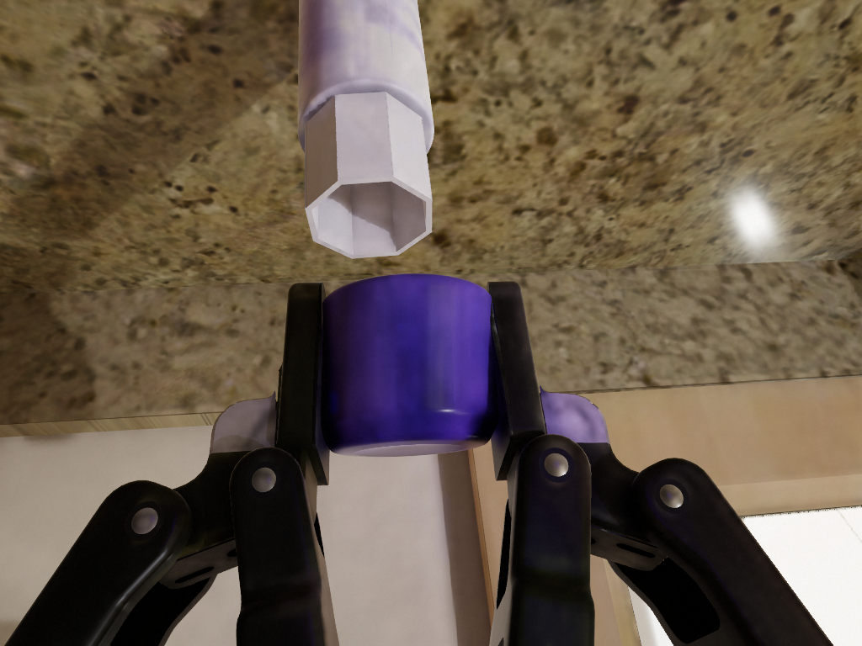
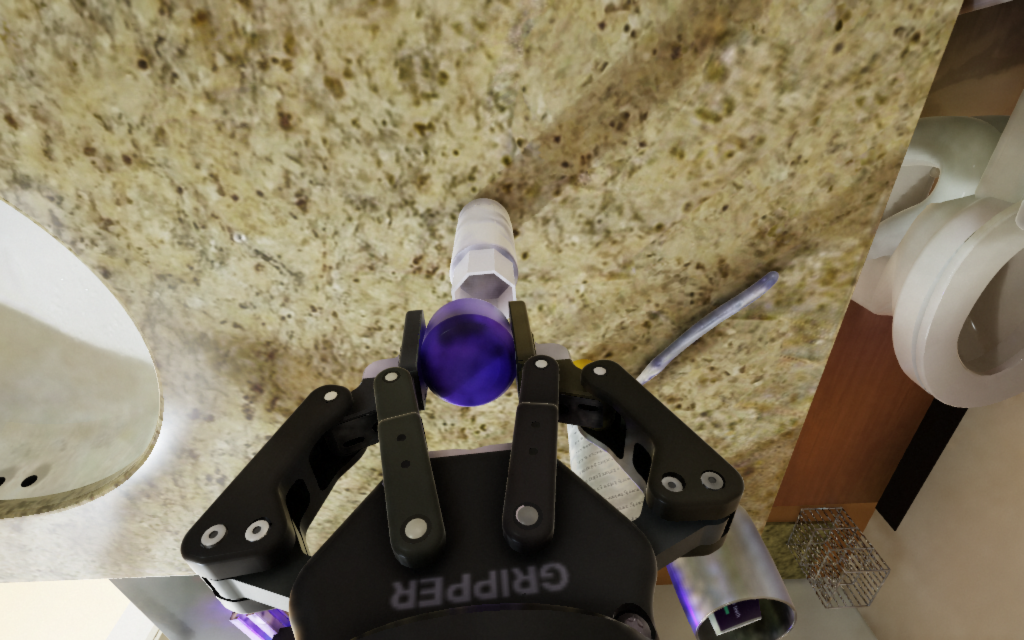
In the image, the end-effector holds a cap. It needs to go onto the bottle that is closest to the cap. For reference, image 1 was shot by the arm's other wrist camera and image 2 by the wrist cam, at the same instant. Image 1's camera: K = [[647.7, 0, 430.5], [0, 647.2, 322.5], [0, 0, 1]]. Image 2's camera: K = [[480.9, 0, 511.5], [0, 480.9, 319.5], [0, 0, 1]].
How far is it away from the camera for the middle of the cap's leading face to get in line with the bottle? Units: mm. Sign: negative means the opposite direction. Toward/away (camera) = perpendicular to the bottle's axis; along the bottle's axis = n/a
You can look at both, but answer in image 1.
+4.3
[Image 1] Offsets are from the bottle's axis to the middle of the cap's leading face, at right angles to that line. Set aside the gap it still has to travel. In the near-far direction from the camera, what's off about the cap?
It's too near the camera.
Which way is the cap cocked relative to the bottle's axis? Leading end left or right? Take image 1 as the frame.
Right
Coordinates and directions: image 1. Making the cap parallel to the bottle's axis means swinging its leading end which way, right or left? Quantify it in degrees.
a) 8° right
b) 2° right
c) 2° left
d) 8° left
c
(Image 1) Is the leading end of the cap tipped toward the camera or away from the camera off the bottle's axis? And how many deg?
Toward, 13°
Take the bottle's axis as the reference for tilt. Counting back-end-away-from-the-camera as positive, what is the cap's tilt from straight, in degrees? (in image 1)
13 degrees
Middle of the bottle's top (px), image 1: (371, 221)
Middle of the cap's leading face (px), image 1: (407, 301)
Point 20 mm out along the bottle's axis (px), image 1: (375, 291)
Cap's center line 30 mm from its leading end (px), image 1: (413, 443)
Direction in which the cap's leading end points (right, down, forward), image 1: [-0.05, -0.96, 0.28]
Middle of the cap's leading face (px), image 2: (469, 338)
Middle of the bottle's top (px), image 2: (484, 300)
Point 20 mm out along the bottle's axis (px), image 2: (484, 321)
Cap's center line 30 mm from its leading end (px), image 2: (467, 365)
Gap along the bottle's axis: 25.8 mm
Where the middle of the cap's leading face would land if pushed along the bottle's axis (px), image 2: (471, 309)
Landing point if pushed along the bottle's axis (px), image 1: (398, 207)
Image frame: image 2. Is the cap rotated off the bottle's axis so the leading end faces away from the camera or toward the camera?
Away
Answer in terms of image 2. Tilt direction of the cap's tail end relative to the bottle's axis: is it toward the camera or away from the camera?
Toward
